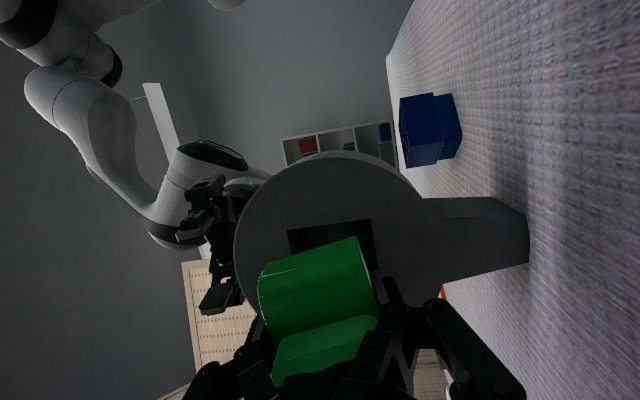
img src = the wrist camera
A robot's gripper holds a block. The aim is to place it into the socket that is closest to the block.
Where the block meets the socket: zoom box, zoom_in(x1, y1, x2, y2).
zoom_in(230, 180, 450, 400)
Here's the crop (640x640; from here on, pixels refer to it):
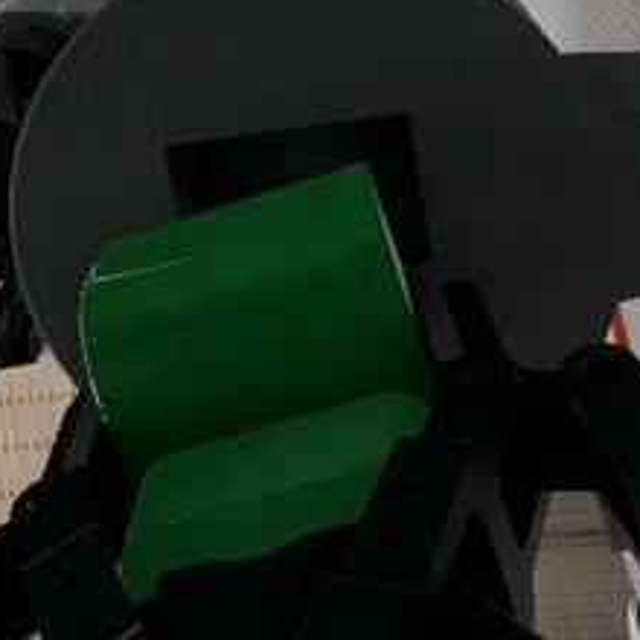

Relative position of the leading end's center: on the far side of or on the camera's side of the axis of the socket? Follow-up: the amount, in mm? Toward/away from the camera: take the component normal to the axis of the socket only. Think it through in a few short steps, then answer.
Leading end at [277, 328], socket at [304, 244]
Gap along the axis ≈ 33.7 mm
Pushed straight in, it lands at [292, 261]
Its miss has a component of 19.3 px away from the camera
Scale that way ≈ 3.43 px/mm
Offset = 19.3 / 3.43 = 5.6 mm
Answer: Far side, 5.6 mm

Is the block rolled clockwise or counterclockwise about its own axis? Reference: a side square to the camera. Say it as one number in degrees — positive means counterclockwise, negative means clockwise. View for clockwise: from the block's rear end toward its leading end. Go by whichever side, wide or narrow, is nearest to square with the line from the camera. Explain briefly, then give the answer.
Across its leading end, its midline runs from [150, 366] to [409, 288]
Square to the camera, that would run from [142, 316] to [415, 340]
So it's rolled about 23° counterclockwise
Answer: 23

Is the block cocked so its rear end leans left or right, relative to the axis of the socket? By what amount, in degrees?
Right, 4 degrees

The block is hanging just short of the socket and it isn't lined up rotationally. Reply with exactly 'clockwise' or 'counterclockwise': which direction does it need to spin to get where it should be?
clockwise

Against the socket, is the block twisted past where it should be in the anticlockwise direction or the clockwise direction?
anticlockwise

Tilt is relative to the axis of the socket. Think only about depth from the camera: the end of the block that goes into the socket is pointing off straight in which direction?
Away from the camera

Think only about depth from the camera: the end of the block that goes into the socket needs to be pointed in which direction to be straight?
Toward the camera

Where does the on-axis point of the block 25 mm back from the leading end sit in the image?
[273, 384]

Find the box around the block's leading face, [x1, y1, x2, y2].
[102, 160, 451, 483]

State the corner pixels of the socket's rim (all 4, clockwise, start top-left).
[162, 145], [409, 112], [444, 341], [210, 363]

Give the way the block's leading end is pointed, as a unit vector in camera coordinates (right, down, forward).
[0.05, -0.17, 0.98]

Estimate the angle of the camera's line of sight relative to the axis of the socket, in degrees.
26 degrees

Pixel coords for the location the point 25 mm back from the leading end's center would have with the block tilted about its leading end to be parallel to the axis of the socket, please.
[264, 392]

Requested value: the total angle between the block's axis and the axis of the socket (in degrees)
6 degrees
